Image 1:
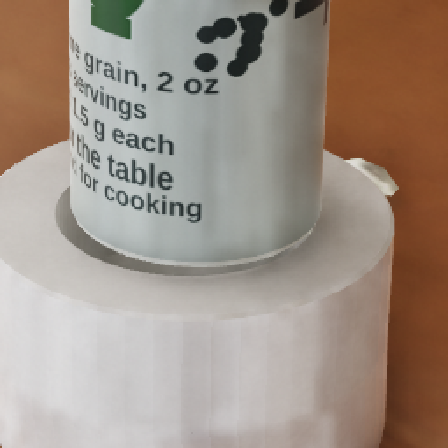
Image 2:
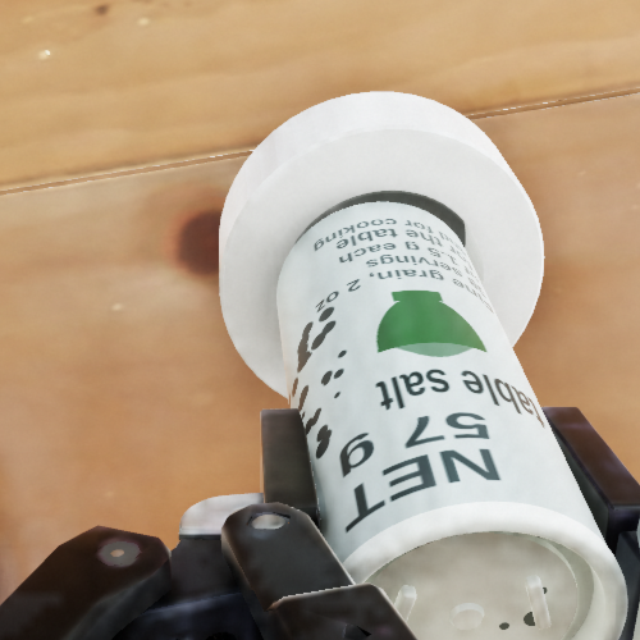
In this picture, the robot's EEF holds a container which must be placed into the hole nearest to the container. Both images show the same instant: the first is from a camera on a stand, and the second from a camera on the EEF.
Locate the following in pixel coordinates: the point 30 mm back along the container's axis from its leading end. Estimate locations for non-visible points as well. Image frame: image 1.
x=199, y=42

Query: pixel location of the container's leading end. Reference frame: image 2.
x=373, y=291

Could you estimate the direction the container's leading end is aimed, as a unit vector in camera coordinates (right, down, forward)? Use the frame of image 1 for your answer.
[0.01, 0.88, 0.48]

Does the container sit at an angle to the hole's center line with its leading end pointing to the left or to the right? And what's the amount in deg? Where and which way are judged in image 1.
0°

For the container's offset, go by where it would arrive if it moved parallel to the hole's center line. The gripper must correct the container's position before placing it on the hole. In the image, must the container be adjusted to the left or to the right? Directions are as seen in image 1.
To the left

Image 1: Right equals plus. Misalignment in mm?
1.8 mm

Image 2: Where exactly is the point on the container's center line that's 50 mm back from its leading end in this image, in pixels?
x=412, y=432

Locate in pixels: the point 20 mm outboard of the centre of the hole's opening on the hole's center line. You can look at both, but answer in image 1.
x=186, y=102

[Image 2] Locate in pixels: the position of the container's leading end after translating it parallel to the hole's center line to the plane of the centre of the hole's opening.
x=372, y=289

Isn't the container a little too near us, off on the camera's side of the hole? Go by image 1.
Yes

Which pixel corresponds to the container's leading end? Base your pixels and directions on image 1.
x=195, y=210

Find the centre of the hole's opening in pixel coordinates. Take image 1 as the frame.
x=184, y=212

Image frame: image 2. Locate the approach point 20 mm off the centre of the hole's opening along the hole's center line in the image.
x=396, y=335

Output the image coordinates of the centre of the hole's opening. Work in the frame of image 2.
x=382, y=287

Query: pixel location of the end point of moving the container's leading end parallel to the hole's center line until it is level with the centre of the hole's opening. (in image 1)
x=195, y=215
